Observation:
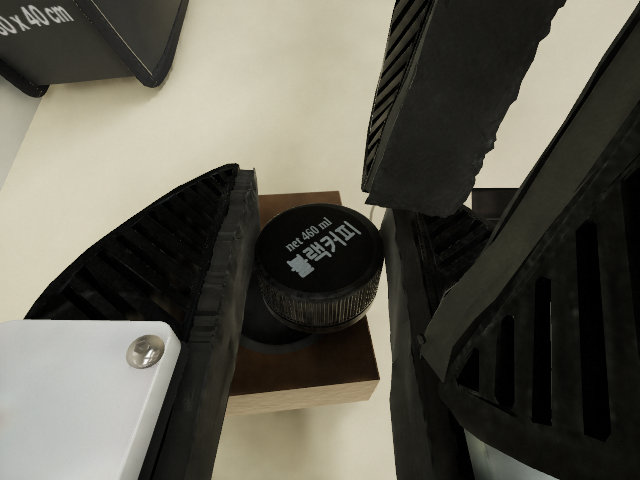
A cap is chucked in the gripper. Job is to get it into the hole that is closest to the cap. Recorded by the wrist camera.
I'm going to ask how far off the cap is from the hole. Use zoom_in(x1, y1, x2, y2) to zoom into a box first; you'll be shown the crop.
zoom_in(150, 170, 460, 480)
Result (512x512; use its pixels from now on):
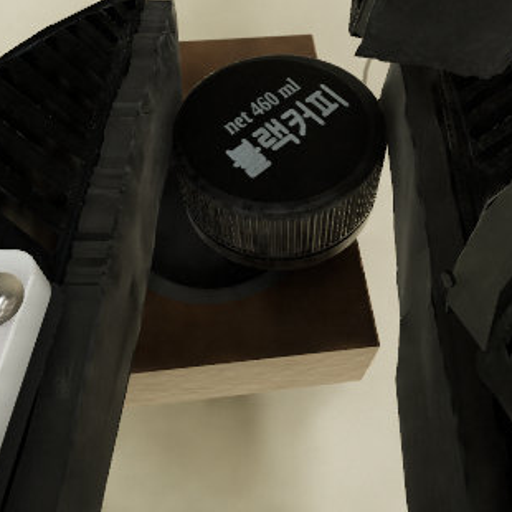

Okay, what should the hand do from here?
Tilt the cap's rear end 4.3° toward the camera, pivoting on its leading end. Move the cap 13.4 mm left and 1.3 mm away from the camera. Then push it straight in.

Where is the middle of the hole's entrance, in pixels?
(217, 198)

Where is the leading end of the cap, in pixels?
(280, 184)

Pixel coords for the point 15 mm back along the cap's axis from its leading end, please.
(280, 137)

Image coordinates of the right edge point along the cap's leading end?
(375, 180)

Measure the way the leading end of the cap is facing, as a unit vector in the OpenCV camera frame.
[-0.01, 0.68, 0.73]

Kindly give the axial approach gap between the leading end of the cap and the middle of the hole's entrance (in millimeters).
7.2 mm

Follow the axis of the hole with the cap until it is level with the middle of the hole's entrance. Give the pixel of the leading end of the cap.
(279, 201)

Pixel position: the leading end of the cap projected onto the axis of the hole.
(215, 180)

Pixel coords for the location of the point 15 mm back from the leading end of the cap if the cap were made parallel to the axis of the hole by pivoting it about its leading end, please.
(282, 141)
